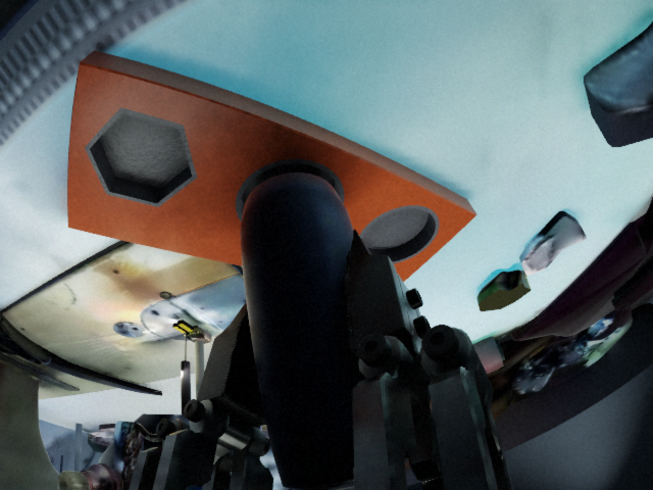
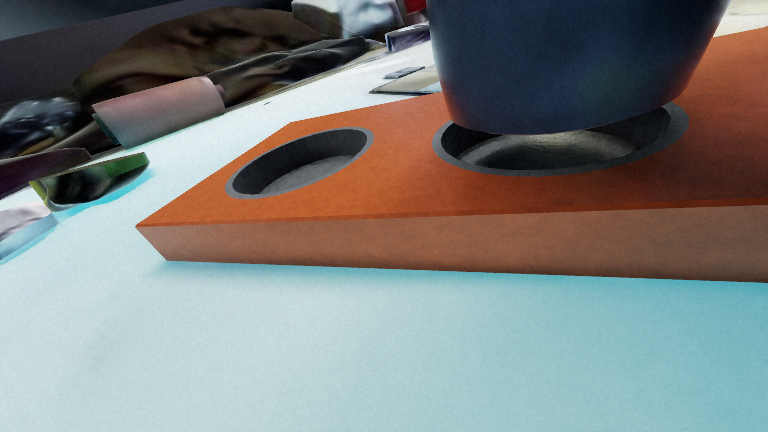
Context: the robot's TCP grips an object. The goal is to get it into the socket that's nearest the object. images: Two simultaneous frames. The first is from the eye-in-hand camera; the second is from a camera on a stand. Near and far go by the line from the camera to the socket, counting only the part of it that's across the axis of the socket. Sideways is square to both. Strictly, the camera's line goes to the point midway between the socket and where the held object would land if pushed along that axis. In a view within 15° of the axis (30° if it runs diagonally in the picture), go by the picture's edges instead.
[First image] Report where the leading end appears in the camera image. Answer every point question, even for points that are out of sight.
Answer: x=291, y=208
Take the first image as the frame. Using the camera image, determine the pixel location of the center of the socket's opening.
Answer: x=290, y=204
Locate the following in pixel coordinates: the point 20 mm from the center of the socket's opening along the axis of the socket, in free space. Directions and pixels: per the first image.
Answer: x=296, y=238
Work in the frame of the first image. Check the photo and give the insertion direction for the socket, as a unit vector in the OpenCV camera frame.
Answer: [-0.19, -0.76, 0.63]
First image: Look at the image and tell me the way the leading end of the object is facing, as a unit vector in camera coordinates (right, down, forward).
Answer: [-0.19, -0.76, 0.63]
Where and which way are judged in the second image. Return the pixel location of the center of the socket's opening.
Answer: x=537, y=123
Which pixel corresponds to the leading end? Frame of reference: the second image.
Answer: x=546, y=101
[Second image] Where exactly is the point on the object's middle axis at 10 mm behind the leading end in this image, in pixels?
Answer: x=550, y=48
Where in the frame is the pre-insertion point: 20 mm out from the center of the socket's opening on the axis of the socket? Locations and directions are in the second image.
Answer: x=542, y=20
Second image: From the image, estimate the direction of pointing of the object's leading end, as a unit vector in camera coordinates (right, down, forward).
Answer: [0.25, 0.80, 0.55]
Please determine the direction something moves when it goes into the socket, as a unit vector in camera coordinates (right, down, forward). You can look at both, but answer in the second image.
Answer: [0.25, 0.80, 0.55]
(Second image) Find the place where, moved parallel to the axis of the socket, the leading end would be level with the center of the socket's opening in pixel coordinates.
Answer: x=544, y=125
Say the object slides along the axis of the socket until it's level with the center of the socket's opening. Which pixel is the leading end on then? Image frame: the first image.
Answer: x=290, y=200
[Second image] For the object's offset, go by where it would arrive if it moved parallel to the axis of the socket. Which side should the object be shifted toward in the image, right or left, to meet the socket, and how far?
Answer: Left, 1.5 mm
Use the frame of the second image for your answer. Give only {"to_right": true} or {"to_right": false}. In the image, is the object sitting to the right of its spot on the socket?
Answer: {"to_right": true}
